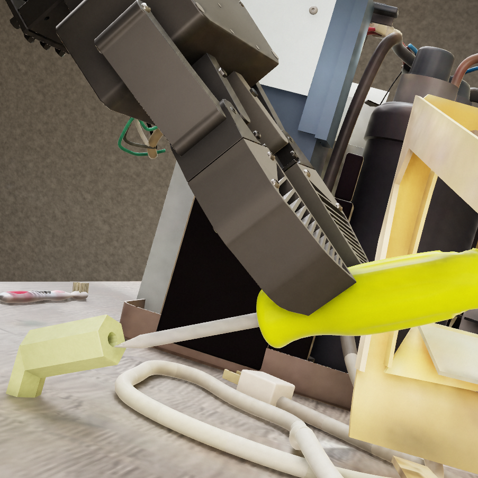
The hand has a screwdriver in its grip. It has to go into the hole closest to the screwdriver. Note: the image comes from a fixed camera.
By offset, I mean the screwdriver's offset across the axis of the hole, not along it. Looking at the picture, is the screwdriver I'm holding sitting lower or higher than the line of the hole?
lower
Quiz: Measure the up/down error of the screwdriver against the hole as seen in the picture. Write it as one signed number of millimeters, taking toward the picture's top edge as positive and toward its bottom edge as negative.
-3.2 mm
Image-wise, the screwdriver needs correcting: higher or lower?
Higher
